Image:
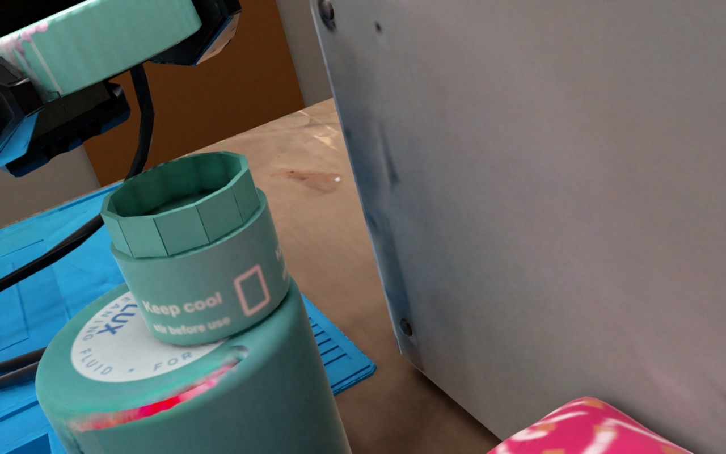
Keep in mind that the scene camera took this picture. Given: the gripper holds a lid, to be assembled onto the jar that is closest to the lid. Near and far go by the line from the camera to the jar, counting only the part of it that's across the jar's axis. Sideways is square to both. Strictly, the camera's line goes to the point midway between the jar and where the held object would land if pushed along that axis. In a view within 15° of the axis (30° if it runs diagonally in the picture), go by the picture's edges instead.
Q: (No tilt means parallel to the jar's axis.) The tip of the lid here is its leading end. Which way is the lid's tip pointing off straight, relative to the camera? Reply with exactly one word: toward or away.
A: toward

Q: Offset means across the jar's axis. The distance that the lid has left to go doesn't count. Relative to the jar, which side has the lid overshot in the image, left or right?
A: Left

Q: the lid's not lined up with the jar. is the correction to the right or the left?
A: to the right

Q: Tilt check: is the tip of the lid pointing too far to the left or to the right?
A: right

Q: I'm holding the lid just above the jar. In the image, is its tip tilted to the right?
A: Yes

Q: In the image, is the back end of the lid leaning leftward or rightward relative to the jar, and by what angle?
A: Leftward, 7°
